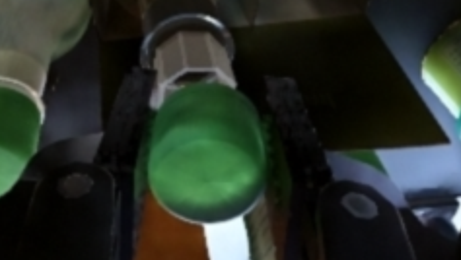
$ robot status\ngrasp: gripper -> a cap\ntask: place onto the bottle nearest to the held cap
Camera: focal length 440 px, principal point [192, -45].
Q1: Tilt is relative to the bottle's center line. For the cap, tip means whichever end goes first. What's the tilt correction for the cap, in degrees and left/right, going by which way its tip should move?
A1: 8° left
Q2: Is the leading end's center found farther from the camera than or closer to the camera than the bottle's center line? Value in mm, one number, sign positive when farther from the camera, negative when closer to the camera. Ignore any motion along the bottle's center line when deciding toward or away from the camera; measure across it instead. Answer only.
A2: 5.1
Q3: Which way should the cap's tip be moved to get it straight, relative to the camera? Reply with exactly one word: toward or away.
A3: toward
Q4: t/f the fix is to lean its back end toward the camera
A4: false
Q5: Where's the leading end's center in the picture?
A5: [207, 127]
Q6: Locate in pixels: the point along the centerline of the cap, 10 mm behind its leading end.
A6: [207, 157]
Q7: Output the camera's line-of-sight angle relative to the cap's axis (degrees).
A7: 39
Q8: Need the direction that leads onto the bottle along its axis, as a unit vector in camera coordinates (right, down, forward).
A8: [-0.15, -0.48, 0.87]
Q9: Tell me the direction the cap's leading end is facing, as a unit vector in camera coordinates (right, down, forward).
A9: [0.03, -0.30, 0.95]
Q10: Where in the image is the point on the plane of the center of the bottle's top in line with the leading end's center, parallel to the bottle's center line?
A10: [203, 109]
